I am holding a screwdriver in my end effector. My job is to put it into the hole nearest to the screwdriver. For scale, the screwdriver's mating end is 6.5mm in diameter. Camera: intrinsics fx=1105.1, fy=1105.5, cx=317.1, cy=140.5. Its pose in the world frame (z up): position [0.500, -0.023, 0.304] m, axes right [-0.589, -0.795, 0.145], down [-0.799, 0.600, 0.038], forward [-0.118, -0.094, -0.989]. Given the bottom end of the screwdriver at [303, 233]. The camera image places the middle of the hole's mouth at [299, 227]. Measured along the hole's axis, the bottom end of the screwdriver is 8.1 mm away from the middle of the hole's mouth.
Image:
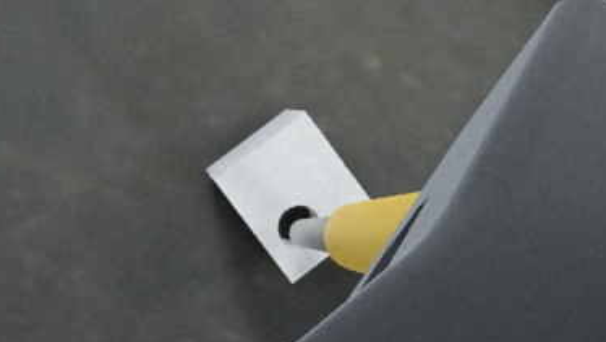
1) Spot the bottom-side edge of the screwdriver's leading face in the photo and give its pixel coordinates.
[303, 247]
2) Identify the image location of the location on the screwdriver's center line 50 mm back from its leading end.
[325, 234]
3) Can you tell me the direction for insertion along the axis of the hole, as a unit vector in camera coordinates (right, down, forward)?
[-0.15, -0.04, 0.99]
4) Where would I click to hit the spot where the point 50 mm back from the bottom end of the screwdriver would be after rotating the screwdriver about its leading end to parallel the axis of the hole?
[337, 264]
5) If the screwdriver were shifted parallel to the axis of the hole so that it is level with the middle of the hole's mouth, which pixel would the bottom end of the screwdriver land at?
[298, 229]
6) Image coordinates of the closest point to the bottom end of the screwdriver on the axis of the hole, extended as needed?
[304, 231]
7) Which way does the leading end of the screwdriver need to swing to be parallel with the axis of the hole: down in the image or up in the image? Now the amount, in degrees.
up, 7°
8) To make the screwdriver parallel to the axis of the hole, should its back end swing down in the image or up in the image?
down
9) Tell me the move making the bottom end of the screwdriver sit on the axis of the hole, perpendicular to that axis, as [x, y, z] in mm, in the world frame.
[0.2, -0.5, 0.0]
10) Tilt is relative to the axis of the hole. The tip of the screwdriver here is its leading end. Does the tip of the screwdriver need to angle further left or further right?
Further left
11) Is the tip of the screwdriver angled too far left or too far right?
Too far right
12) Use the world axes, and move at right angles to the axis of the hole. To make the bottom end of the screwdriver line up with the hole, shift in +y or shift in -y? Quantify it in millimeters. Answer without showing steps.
-y, 0.5 mm
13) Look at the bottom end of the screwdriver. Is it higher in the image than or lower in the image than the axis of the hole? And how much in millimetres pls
lower, 0.5 mm
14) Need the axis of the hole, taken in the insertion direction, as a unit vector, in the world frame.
[0.00, 0.00, -1.00]
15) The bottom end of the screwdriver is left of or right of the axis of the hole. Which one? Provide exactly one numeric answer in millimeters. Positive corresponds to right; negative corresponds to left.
-0.2
